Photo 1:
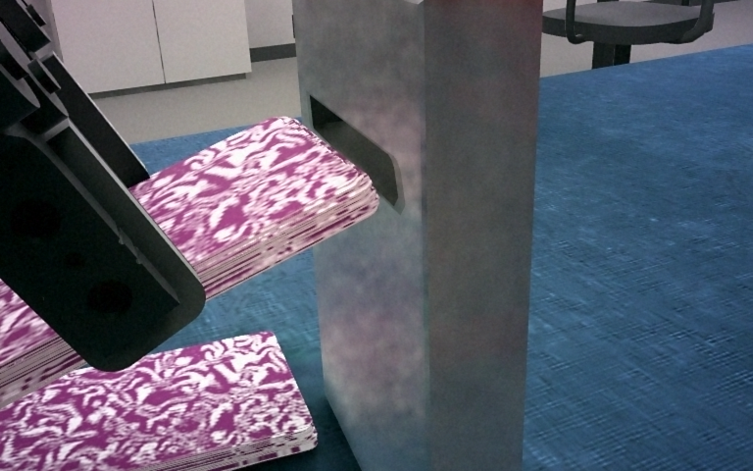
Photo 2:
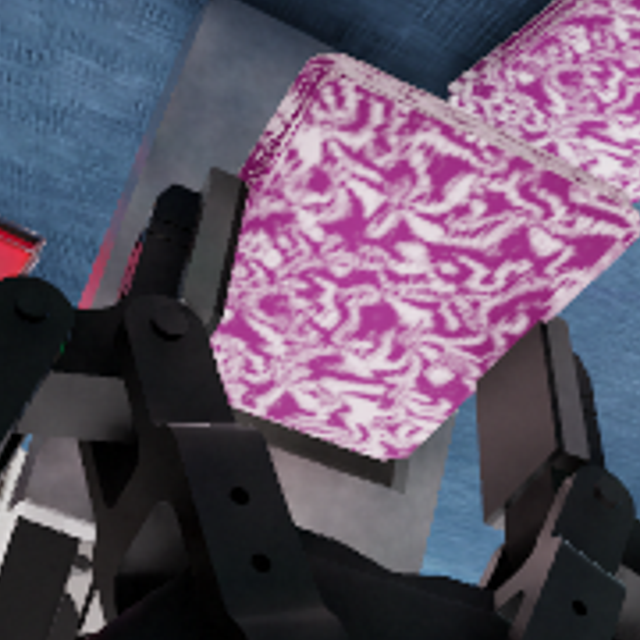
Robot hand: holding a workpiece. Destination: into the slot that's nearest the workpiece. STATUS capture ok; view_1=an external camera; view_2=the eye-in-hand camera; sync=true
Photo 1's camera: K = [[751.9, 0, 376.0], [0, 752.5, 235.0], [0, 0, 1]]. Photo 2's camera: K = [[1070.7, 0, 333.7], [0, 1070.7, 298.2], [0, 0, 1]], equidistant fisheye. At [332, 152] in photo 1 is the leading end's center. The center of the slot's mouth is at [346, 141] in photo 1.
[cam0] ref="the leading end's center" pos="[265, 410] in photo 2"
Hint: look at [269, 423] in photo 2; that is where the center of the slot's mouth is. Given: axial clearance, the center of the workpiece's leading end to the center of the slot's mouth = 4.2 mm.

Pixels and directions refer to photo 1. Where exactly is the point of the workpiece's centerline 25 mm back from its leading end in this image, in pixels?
[228, 204]
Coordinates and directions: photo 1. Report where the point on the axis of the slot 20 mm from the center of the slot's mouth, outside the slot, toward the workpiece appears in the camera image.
[257, 153]
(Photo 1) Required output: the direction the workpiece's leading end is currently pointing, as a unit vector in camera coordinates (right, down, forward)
[0.87, -0.46, 0.20]
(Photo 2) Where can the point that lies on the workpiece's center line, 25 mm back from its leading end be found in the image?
[316, 349]
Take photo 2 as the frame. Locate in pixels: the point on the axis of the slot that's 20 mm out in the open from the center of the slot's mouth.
[308, 406]
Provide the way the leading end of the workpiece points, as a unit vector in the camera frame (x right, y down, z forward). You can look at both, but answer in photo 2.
[-0.44, 0.55, 0.71]
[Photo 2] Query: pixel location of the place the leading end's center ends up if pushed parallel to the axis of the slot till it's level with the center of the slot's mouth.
[258, 413]
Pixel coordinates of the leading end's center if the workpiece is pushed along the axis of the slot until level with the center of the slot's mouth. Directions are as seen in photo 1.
[351, 149]
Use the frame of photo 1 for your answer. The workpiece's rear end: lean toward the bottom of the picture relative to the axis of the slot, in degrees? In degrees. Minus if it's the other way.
+18
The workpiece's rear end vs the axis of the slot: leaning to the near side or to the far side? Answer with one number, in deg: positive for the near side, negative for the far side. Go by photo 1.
-2
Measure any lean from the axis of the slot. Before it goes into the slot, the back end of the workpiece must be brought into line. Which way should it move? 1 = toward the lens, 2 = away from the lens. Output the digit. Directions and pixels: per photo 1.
1
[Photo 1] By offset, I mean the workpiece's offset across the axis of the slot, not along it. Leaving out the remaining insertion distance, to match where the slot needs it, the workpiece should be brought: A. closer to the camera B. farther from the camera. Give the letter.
B
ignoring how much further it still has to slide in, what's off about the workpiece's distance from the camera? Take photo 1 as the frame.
it's too close
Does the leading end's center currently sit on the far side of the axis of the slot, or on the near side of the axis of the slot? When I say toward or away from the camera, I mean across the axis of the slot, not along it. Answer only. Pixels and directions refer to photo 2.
near side
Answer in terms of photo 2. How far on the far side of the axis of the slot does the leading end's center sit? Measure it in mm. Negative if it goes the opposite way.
-1.4
